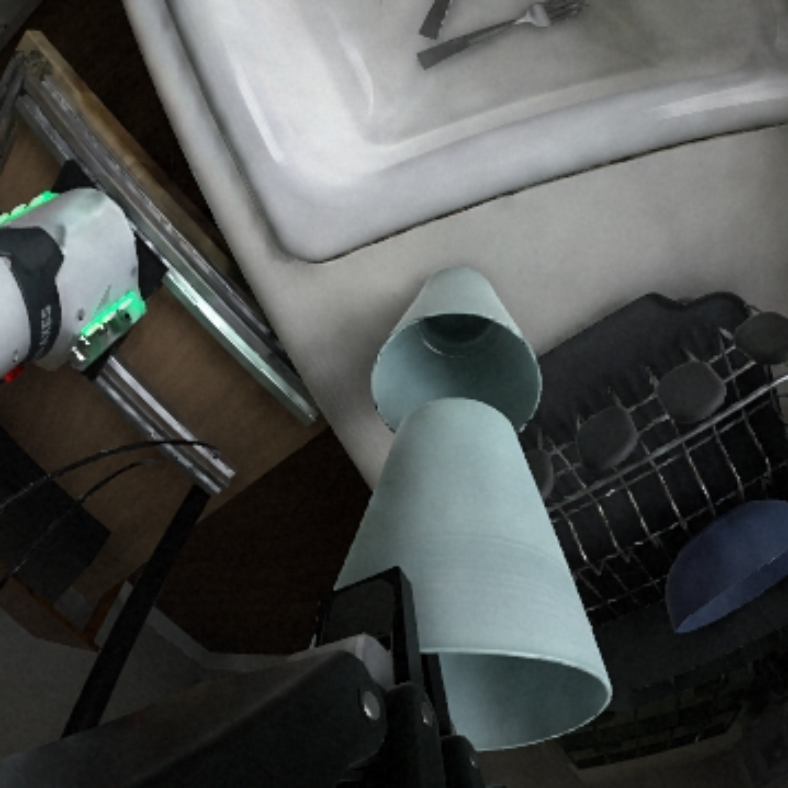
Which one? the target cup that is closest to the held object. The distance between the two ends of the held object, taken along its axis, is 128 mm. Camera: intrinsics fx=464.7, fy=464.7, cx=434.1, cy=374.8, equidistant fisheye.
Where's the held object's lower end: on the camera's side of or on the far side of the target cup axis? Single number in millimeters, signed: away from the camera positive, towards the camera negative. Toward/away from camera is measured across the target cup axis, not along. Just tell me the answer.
11

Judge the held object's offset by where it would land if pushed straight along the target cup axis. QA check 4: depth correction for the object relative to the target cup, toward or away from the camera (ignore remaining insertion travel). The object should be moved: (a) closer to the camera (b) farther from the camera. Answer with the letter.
a

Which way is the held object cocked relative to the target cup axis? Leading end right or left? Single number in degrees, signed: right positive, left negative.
-0.8

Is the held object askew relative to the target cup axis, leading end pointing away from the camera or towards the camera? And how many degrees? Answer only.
away, 0.9°
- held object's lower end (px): (455,445)
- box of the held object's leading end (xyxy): [397, 396, 514, 487]
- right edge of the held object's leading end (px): (514,446)
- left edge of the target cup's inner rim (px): (373,387)
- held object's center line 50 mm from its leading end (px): (454,524)
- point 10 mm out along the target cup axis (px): (456,401)
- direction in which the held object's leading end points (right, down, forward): [0.04, -0.49, 0.87]
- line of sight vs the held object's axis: 38.0°
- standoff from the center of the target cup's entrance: 31 mm
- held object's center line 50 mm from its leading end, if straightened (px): (452,525)
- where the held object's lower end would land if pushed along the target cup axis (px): (457,407)
